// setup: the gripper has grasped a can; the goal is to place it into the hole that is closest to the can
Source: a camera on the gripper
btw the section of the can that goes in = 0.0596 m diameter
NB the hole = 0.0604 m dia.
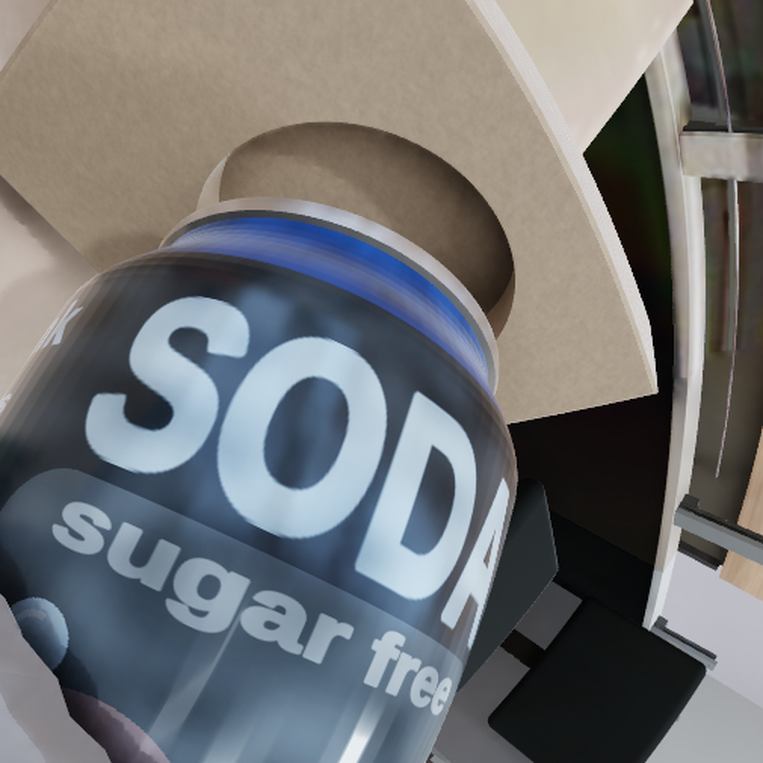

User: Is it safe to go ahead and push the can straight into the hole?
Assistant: Not yet. Tilt the can's rear end 7.6° closer to the camera, pivoting on its leading end. Shift the can 5 mm farther from the camera. Then push it straight in.
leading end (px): (319, 336)
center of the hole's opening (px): (347, 274)
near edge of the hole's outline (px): (400, 136)
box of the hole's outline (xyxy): [194, 121, 513, 386]
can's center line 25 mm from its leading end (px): (254, 482)
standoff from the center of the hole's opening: 21 mm
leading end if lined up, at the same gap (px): (313, 357)
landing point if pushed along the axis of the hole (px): (353, 253)
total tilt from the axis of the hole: 7.7°
